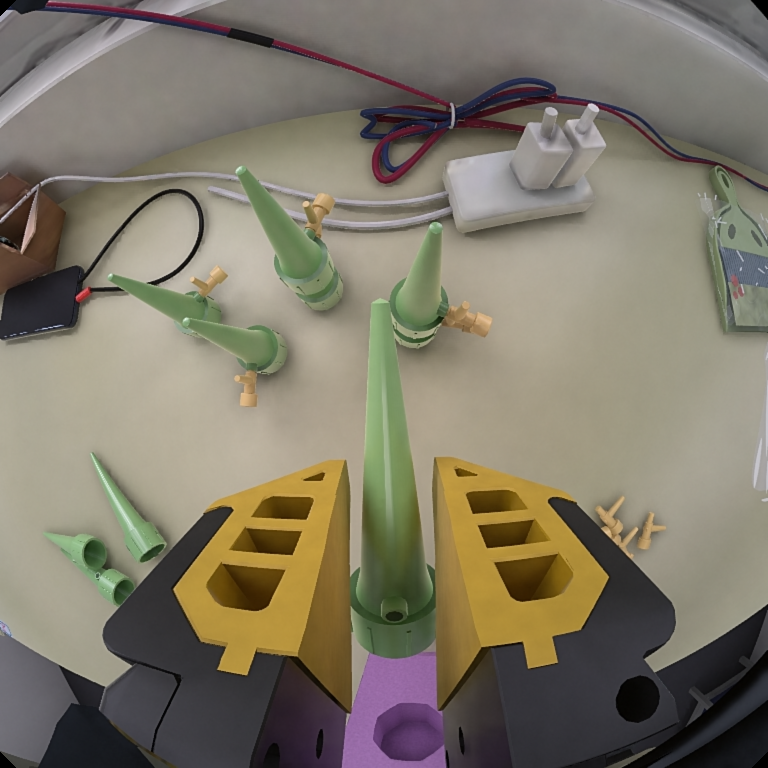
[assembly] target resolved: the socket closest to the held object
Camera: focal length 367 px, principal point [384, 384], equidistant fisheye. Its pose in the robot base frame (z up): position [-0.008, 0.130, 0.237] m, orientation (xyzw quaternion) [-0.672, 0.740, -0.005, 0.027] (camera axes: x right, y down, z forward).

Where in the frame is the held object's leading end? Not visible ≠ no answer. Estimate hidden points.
[396, 623]
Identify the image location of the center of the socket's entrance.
[409, 731]
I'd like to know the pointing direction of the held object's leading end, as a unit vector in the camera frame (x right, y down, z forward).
[0.04, 0.95, 0.30]
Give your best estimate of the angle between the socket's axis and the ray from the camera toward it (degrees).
21
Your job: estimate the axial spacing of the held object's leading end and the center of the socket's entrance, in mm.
89
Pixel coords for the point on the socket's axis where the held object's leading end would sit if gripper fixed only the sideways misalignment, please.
[395, 640]
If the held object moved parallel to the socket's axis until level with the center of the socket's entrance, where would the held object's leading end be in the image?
[410, 718]
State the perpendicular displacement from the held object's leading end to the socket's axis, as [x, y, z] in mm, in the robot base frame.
[-2.3, 0.3, 7.3]
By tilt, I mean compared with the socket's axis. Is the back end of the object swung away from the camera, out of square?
No
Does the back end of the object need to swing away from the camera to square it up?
Yes
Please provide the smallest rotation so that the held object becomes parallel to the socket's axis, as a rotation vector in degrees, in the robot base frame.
[-1, 3, 3]
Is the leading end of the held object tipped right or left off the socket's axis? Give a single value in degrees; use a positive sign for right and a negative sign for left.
-3
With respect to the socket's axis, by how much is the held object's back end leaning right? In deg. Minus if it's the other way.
3
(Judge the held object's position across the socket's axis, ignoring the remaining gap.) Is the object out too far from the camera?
Yes
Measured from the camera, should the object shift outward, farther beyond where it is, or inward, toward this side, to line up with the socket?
Inward
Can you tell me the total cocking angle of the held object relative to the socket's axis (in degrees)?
4
